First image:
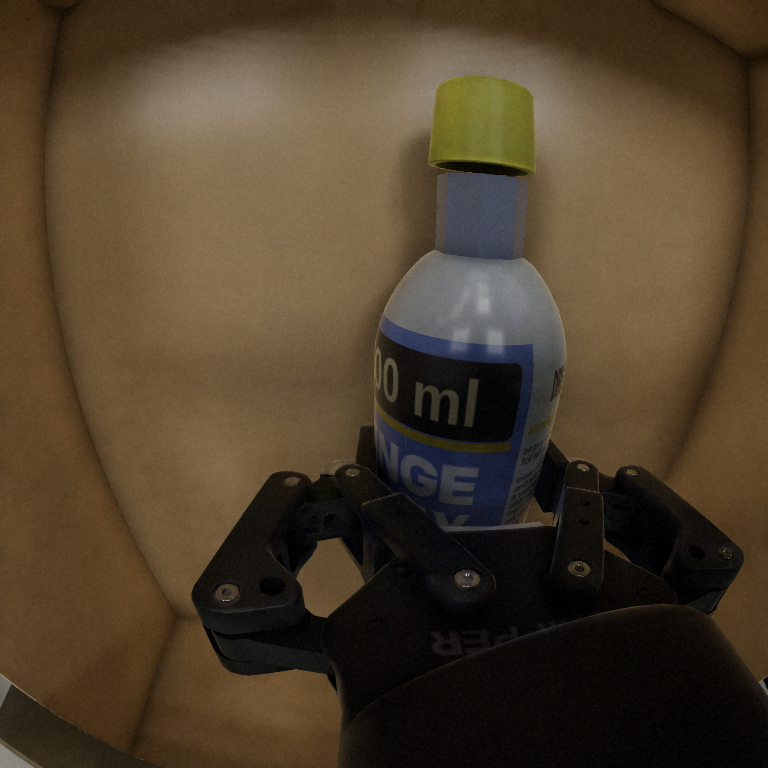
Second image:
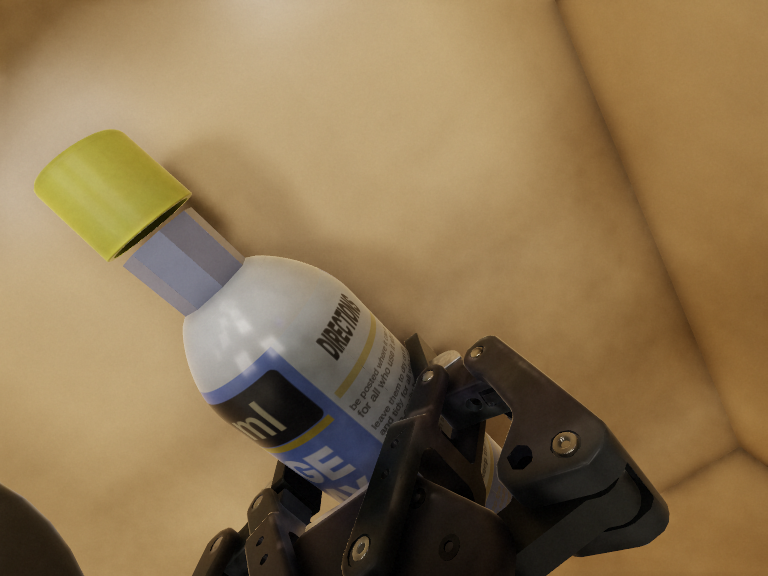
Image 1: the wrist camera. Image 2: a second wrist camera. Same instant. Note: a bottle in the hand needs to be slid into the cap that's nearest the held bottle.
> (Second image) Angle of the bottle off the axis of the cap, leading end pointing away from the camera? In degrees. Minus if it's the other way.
+0.8
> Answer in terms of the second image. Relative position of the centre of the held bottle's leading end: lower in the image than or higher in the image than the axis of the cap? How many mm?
lower, 1 mm
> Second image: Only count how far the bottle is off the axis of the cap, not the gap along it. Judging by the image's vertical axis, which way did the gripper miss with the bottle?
Down
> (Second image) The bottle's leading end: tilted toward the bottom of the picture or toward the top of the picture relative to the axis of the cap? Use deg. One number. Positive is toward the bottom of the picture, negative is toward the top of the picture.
+1.1
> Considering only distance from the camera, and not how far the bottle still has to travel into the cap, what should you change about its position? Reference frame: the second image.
Move it farther from the camera
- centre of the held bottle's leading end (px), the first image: x=482, y=177
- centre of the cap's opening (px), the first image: x=481, y=168
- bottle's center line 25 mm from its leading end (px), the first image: x=478, y=255
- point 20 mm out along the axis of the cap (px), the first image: x=477, y=229
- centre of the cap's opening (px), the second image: x=152, y=227
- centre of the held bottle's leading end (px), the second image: x=158, y=235
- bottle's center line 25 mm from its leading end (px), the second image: x=217, y=287
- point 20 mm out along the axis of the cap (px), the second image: x=199, y=270
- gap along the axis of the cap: 3 mm
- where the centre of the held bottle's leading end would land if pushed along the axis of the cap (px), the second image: x=150, y=228
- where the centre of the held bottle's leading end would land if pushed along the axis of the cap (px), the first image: x=483, y=168
